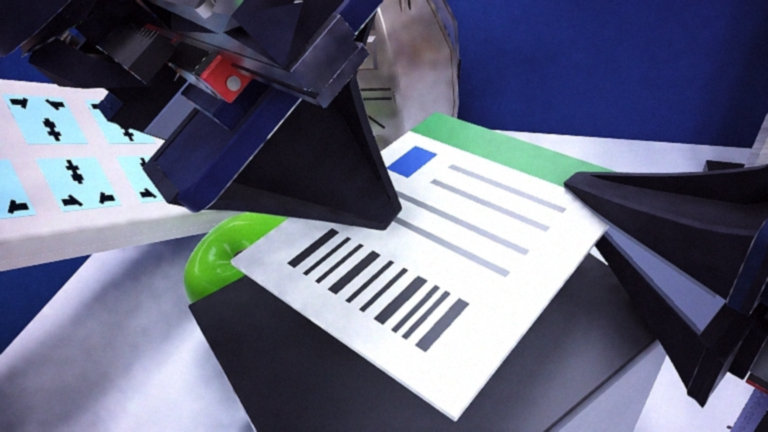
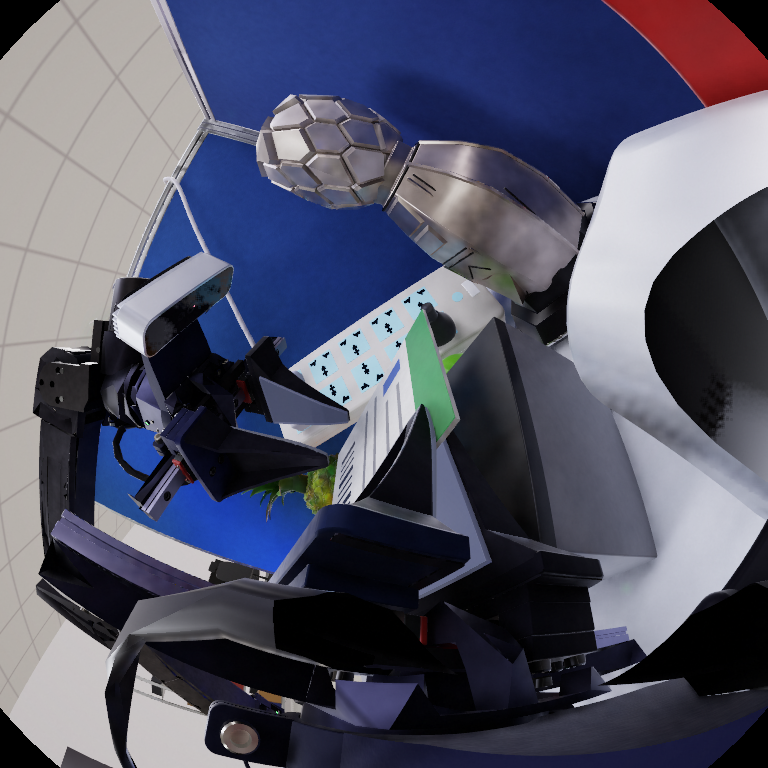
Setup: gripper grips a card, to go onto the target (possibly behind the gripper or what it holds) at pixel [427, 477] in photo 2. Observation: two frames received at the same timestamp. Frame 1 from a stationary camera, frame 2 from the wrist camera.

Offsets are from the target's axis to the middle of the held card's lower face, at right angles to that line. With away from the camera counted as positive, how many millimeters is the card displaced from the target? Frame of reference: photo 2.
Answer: -10.7 mm
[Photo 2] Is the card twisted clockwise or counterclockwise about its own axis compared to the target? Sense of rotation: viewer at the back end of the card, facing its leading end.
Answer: counterclockwise
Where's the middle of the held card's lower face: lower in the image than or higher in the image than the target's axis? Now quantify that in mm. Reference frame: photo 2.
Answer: 8.5 mm higher
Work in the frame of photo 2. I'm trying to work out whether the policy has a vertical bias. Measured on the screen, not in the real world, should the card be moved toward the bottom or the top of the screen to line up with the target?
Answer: Bottom
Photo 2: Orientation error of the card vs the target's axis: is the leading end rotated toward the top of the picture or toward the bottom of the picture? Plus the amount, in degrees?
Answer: 1.3 degrees down
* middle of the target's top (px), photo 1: (420, 309)
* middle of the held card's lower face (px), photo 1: (442, 223)
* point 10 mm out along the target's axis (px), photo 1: (418, 293)
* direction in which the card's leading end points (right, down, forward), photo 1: [0.09, 0.76, 0.65]
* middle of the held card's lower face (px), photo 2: (377, 445)
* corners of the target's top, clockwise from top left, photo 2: (493, 314), (542, 548), (365, 605), (382, 447)
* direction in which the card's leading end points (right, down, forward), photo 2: [0.90, 0.37, 0.24]
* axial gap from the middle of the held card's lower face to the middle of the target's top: 37.7 mm
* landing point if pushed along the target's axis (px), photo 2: (440, 465)
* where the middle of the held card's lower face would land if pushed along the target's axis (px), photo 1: (444, 291)
